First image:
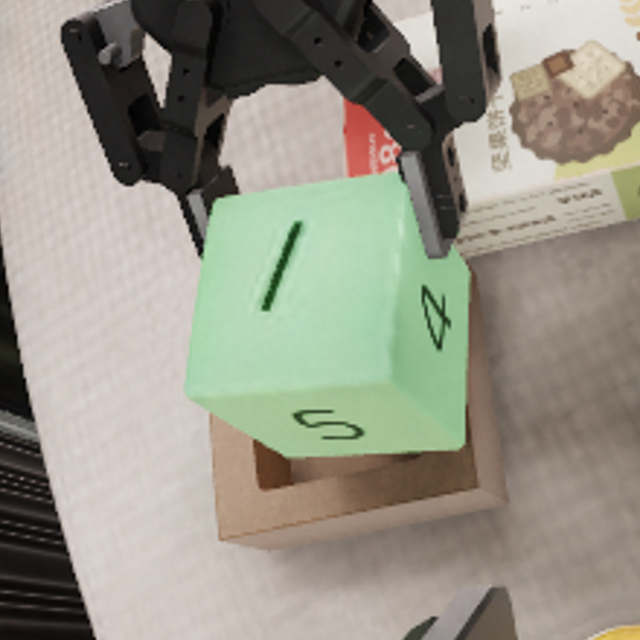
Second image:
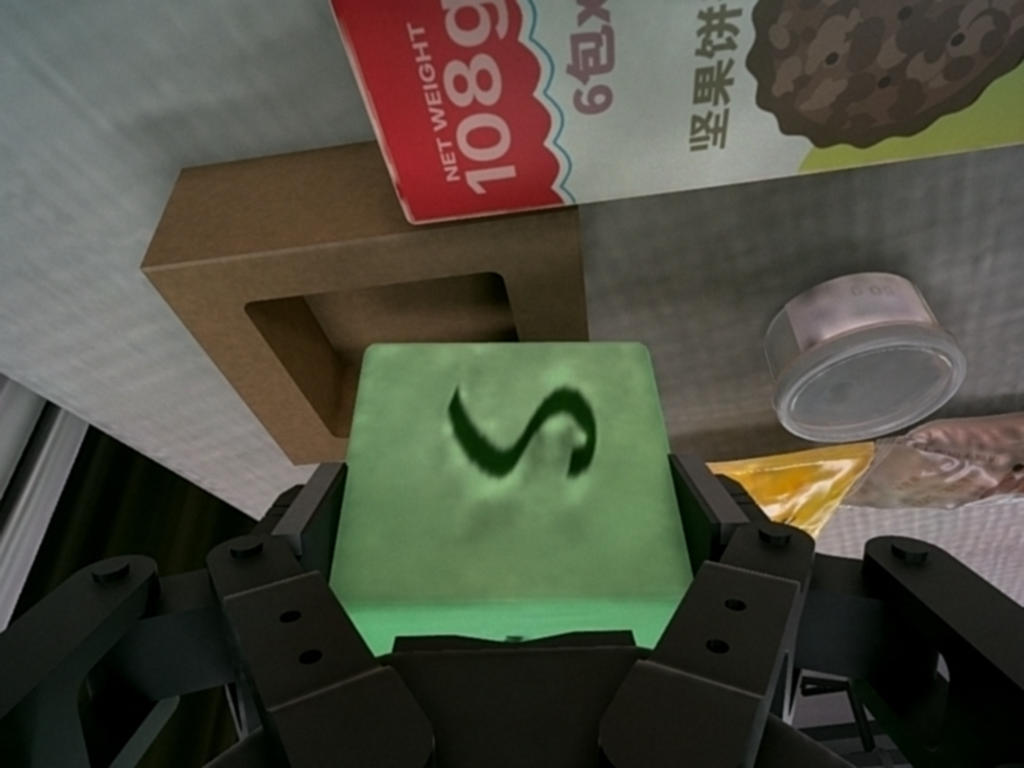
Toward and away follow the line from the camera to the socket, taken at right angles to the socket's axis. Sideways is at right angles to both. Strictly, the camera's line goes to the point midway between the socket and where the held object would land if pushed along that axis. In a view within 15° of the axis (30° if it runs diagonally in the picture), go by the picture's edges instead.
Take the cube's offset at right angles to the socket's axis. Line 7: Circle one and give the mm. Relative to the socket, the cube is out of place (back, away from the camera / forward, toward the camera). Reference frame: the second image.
Forward, toward the camera, 4 mm

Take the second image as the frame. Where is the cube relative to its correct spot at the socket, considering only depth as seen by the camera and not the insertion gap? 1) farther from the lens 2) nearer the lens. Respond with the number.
2

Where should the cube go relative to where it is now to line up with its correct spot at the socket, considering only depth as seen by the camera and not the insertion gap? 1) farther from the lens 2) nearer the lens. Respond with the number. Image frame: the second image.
1

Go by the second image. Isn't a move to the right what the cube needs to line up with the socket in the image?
No

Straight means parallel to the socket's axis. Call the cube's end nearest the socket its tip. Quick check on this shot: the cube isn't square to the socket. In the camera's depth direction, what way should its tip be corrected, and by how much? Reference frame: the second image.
Toward the camera, 5°

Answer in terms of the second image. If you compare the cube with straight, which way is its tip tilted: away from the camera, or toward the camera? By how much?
Away from the camera, 5 degrees

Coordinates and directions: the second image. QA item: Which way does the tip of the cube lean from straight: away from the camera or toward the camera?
The tip leans 5° away from the camera.

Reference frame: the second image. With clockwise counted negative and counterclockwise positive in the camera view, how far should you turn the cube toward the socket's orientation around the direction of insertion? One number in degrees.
+9°

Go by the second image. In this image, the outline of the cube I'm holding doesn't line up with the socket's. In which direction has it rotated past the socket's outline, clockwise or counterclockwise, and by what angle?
Clockwise, 9°.
